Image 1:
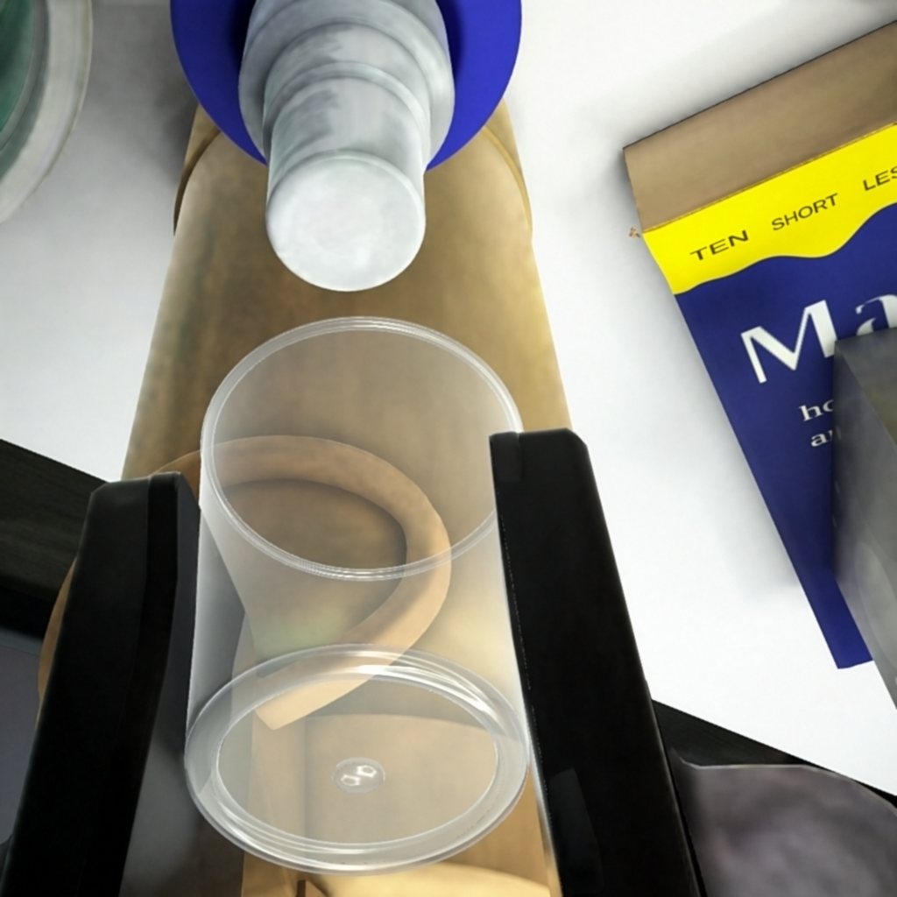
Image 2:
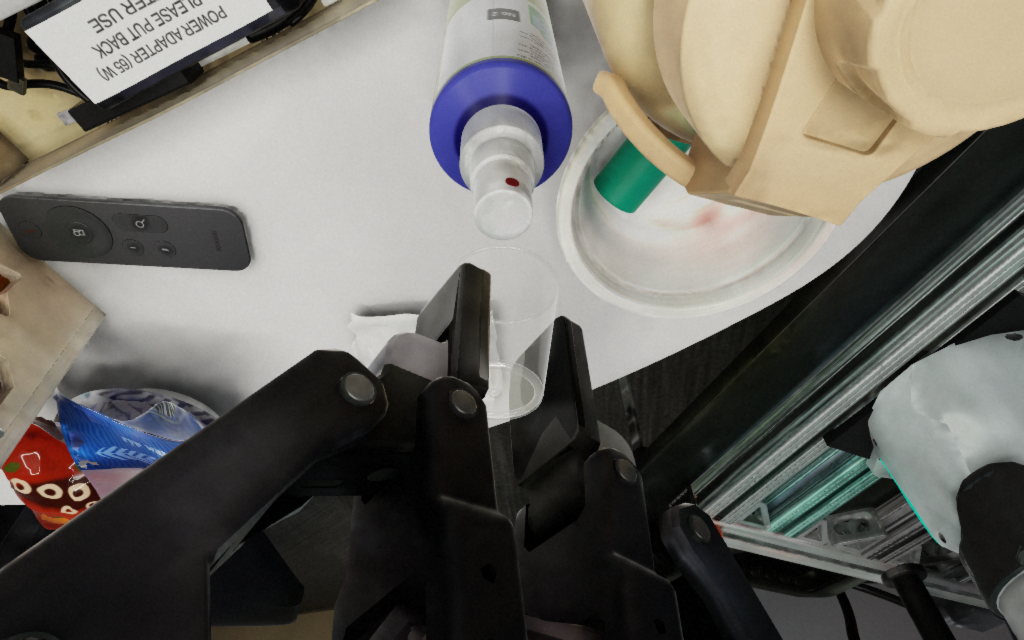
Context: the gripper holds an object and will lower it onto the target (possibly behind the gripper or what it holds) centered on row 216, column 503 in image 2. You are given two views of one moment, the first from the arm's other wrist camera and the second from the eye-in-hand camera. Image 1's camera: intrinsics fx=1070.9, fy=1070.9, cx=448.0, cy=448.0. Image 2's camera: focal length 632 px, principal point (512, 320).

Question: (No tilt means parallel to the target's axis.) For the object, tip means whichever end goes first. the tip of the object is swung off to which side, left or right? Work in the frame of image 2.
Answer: right
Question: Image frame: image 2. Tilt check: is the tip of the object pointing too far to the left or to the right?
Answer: right
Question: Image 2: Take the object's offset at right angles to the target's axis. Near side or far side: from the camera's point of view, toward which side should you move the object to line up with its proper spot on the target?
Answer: Far side
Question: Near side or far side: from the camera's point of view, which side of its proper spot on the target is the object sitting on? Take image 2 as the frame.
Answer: Near side
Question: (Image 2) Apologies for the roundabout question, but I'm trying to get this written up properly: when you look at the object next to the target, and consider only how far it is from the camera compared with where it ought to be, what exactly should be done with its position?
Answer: Move it farther from the camera
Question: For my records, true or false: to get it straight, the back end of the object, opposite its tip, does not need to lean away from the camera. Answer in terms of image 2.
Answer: True
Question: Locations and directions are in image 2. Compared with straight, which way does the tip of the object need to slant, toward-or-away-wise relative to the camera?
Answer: Away from the camera
